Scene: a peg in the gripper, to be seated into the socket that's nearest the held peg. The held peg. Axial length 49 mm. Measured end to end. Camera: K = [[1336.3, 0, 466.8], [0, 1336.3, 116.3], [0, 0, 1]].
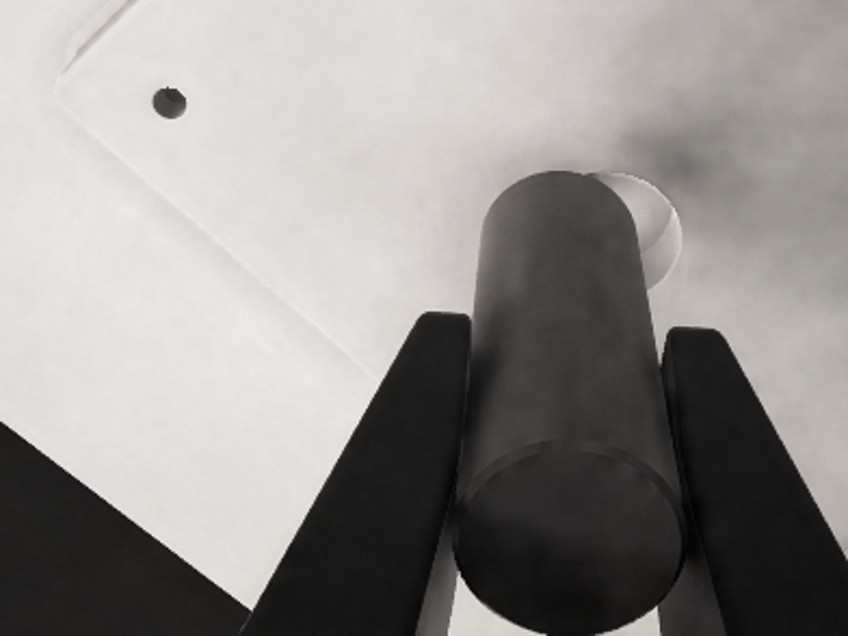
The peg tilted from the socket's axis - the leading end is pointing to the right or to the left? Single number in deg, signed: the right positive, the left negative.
0

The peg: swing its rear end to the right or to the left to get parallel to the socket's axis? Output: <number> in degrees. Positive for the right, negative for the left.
0

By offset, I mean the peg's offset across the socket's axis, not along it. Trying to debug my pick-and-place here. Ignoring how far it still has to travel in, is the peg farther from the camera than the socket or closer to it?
Closer

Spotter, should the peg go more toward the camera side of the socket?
No

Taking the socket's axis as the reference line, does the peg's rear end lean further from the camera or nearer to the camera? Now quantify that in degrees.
nearer, 7 degrees

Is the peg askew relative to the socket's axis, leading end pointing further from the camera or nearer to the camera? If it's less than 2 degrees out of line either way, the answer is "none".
further

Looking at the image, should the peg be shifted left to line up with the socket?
No

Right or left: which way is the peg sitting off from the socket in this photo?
left

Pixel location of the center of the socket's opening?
(603, 239)

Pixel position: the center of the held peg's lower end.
(558, 241)

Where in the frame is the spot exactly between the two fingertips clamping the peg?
(555, 354)

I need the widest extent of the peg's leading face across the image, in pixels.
157 px

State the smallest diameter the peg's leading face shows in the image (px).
142 px

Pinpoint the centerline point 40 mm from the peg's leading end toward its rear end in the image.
(566, 467)

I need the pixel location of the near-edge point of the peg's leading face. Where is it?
(552, 169)

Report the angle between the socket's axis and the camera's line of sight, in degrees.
32 degrees

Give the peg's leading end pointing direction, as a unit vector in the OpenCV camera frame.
[0.05, -0.33, 0.94]

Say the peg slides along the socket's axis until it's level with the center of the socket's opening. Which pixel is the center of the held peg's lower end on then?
(555, 179)

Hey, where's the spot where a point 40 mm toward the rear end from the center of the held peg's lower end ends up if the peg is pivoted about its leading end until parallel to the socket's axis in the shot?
(570, 520)

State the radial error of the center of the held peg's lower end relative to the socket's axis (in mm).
10 mm
